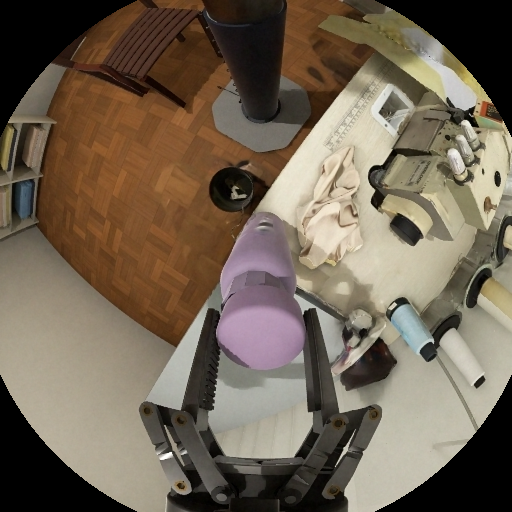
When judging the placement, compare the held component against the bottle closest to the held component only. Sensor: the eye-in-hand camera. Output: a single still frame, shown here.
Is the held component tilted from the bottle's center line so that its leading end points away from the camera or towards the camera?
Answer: away

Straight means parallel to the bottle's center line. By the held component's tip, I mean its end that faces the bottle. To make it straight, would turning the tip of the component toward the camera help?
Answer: Yes

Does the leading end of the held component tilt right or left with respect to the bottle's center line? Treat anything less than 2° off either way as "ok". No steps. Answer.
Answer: ok
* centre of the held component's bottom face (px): (262, 318)
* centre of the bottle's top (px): (254, 315)
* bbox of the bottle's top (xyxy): [220, 286, 288, 338]
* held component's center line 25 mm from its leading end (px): (261, 343)
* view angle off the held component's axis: 39°
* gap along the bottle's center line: 3 mm
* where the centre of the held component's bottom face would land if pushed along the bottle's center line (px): (262, 315)
